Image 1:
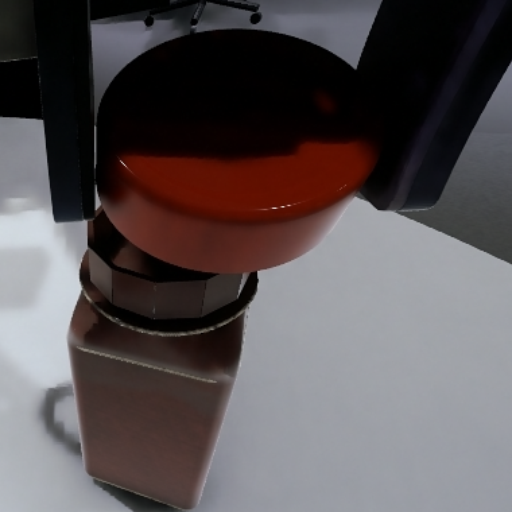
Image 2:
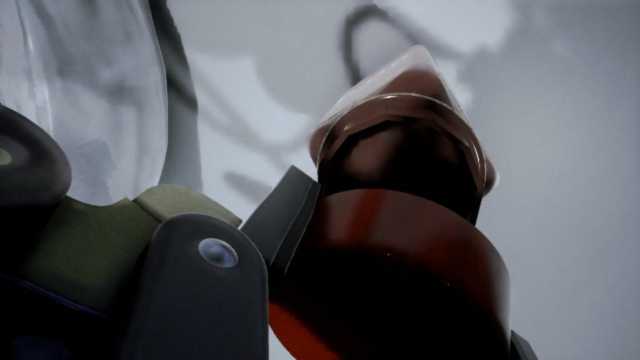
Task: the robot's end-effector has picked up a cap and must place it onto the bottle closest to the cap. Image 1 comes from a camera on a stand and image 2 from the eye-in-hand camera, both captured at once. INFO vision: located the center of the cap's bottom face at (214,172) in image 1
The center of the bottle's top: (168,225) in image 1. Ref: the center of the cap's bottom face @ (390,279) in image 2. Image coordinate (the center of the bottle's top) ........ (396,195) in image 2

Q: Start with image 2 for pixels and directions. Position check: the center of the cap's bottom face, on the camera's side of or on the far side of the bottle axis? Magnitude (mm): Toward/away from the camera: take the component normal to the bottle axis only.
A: far side, 10.4 mm

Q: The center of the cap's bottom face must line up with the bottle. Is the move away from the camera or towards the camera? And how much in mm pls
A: towards, 10.4 mm

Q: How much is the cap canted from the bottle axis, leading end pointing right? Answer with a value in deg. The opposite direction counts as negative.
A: 9

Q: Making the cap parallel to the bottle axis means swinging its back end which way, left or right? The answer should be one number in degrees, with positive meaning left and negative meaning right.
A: -9

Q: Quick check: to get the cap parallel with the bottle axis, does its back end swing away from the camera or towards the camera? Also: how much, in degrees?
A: towards, 14 degrees

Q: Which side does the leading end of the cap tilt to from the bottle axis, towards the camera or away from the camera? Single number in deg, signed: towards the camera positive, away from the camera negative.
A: 14
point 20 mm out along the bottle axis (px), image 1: (175,144)
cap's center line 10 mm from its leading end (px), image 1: (226,130)
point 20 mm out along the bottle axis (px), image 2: (392,237)
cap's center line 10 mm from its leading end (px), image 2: (378,319)
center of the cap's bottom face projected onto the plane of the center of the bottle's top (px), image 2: (393,236)
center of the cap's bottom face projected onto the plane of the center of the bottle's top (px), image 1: (202,247)

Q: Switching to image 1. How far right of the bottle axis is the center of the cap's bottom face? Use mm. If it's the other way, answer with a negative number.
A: 7.8

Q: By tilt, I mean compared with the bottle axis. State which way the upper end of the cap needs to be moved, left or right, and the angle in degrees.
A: Left, 4 degrees
